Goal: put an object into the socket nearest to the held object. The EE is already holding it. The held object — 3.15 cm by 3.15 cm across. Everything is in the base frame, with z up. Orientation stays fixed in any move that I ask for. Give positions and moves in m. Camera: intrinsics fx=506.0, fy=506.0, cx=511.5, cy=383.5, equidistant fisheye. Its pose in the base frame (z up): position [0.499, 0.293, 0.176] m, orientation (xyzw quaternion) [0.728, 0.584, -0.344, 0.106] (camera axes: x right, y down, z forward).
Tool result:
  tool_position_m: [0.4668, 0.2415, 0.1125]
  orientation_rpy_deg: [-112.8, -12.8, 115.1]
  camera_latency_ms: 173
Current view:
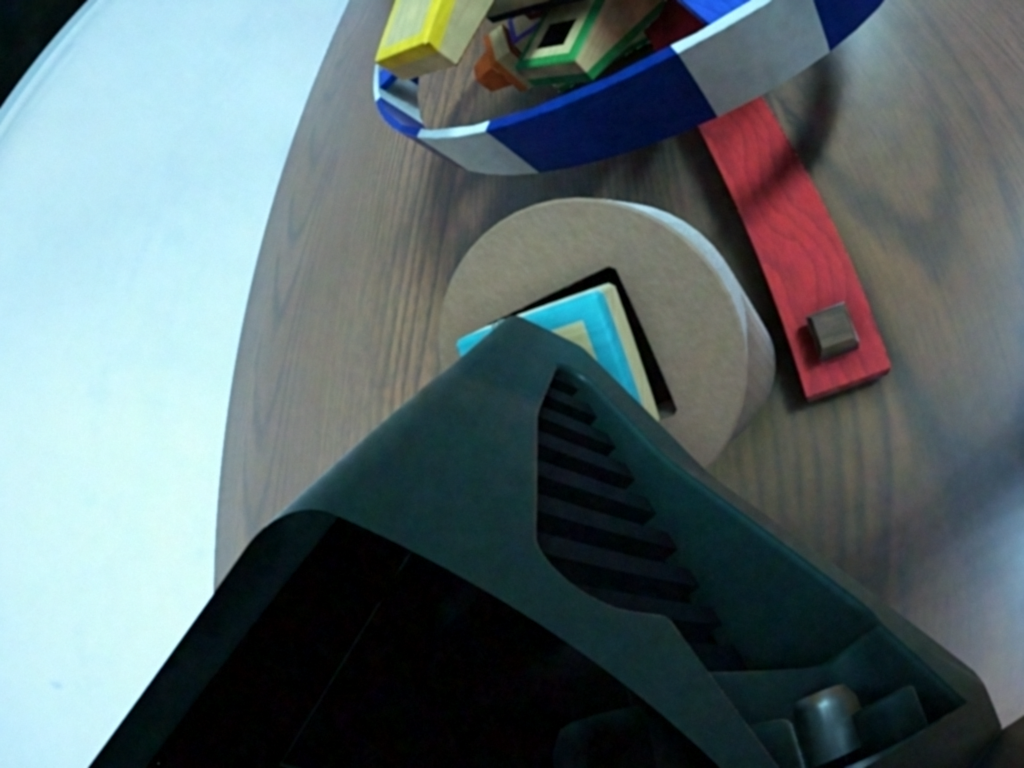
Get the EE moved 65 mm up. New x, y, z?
[0.4668, 0.2415, 0.1775]

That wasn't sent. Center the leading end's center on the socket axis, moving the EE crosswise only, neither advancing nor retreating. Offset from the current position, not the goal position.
[0.0001, 0.0000, -0.0001]
